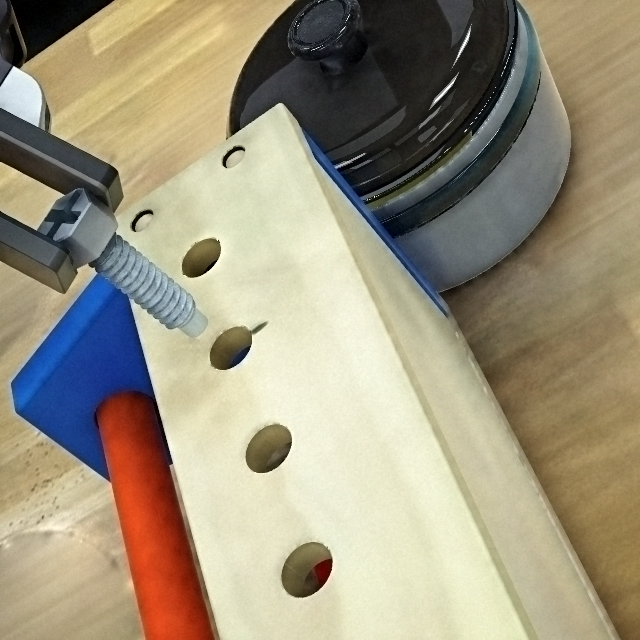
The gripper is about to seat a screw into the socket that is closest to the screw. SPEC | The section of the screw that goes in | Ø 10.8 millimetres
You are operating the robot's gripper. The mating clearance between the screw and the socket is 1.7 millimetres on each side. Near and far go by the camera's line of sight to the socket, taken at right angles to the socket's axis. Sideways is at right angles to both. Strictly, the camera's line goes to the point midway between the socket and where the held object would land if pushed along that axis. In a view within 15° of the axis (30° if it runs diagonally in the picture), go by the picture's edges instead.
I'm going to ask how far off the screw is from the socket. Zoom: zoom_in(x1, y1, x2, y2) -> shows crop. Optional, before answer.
zoom_in(80, 220, 330, 470)
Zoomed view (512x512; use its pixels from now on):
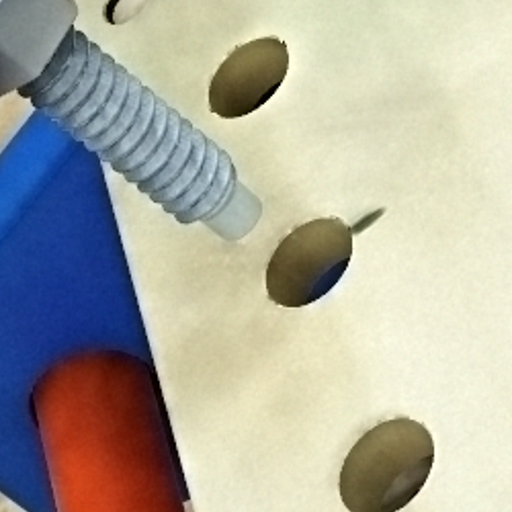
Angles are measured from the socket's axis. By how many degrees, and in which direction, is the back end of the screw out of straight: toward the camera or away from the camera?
8°, away from the camera
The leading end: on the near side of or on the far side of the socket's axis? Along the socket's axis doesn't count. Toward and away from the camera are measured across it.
Near side
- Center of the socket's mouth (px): [307, 261]
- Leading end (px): [243, 220]
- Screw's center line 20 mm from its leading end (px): [140, 136]
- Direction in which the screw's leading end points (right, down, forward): [0.61, 0.54, 0.58]
